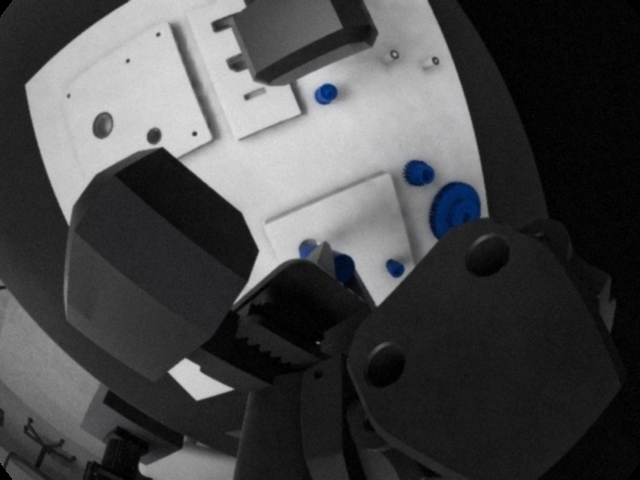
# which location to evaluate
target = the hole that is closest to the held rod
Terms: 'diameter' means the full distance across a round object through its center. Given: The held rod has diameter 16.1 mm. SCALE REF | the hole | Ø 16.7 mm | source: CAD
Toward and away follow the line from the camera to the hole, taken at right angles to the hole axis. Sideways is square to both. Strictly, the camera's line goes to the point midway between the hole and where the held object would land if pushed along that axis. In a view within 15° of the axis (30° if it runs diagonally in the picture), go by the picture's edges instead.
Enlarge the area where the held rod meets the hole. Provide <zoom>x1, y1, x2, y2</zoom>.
<zoom>250, 210, 350, 310</zoom>
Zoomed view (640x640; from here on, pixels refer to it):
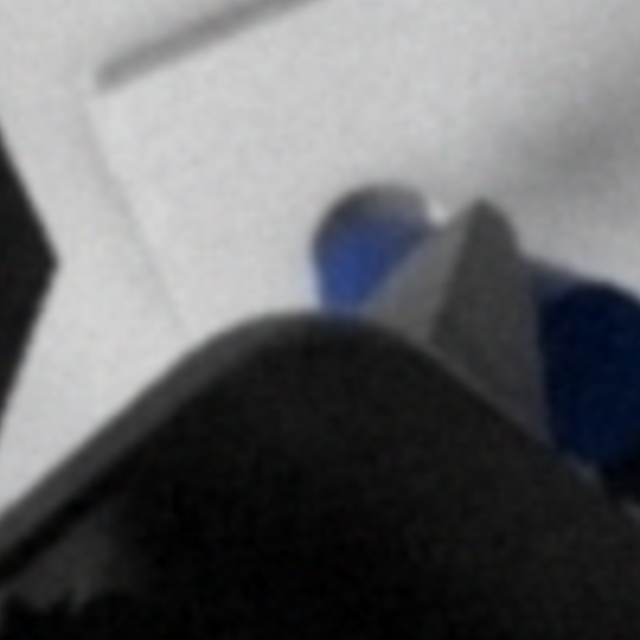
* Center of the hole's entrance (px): (382, 251)
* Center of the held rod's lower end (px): (386, 282)
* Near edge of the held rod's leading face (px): (351, 220)
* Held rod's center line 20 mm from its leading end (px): (456, 316)
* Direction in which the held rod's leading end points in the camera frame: [-0.38, -0.12, 0.92]
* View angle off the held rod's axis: 23°
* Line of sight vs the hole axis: 22°
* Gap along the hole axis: 18.4 mm
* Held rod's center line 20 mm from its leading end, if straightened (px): (423, 354)
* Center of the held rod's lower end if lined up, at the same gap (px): (412, 307)
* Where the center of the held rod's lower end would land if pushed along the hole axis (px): (357, 227)

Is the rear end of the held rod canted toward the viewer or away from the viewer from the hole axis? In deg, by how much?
5° toward

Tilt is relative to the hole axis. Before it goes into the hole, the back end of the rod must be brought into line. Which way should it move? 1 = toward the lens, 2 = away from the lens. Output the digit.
2

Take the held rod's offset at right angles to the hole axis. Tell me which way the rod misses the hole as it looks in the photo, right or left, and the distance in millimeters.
Left, 1.3 millimeters

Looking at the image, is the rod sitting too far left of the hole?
Yes

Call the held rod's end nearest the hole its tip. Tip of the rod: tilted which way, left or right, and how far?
14° to the left

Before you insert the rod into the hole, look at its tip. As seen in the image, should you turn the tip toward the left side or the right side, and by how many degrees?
The right side, 14 degrees

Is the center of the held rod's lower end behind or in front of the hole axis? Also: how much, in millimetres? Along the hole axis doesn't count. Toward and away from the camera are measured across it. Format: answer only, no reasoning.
4.1 mm in front

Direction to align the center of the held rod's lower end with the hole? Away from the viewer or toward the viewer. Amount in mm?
4.1 mm away
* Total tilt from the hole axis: 14°
